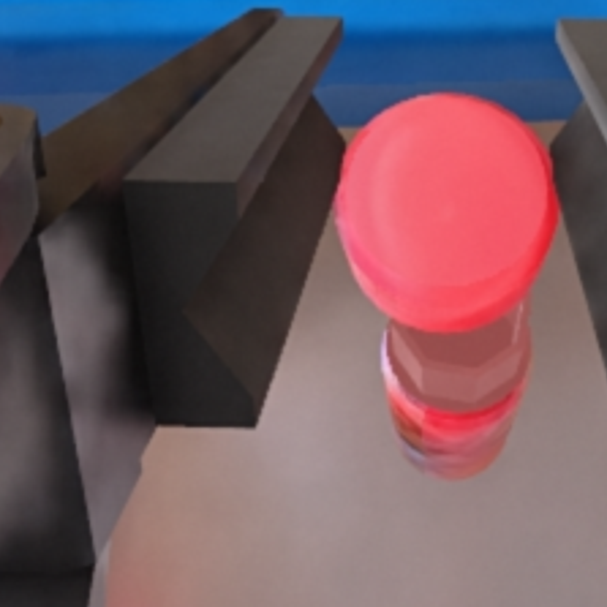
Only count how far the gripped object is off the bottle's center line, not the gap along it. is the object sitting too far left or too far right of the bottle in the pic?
too far left
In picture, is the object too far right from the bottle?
No
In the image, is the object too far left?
Yes
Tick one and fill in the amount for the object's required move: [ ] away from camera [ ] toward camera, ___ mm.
Toward camera, 3.7 mm
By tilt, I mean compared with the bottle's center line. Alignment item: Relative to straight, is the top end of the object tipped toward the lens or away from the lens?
The top end is tipped 7° toward the lens.
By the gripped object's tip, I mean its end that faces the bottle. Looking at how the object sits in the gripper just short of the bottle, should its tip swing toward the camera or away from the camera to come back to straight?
Its tip should swing 7° toward the camera.
